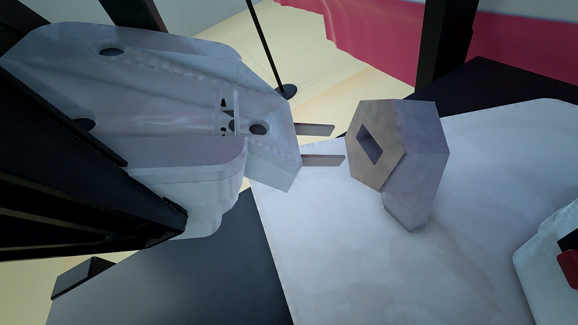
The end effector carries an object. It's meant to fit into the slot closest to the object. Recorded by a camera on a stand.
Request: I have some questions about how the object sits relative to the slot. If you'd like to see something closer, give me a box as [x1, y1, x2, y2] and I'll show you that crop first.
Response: [190, 0, 470, 280]
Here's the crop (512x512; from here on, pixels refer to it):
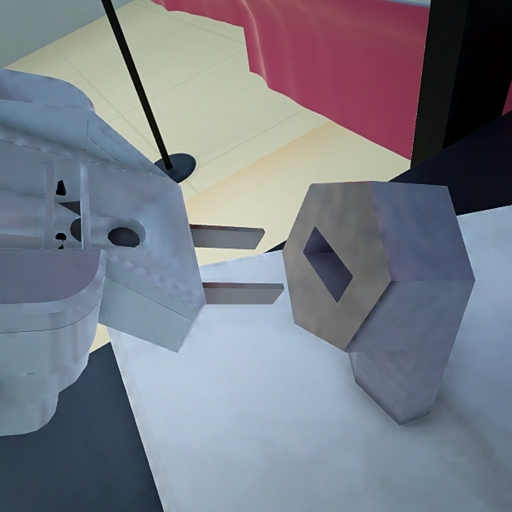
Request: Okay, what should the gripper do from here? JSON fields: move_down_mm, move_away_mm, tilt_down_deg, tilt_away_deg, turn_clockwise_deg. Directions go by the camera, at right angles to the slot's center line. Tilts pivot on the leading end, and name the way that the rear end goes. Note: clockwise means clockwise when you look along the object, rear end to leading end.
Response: {"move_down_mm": -0.5, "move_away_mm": -0.3, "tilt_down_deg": 1, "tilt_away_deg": 1, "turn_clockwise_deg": -13}
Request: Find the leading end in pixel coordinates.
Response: [268, 265]
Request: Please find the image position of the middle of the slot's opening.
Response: [325, 263]
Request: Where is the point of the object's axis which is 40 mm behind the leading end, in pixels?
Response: [36, 258]
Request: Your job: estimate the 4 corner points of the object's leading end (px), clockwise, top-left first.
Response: [264, 227], [285, 289], [273, 305], [253, 245]
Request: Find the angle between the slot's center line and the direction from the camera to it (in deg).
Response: 55°
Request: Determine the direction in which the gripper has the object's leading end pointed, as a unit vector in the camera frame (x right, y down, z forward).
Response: [0.96, 0.00, 0.29]
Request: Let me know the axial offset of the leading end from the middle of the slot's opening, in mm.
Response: 11.8 mm
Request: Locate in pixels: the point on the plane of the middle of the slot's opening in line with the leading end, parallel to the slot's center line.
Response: [324, 265]
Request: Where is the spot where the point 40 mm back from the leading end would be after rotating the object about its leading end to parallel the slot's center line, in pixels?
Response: [37, 264]
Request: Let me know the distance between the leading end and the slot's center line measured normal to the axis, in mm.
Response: 0.6 mm
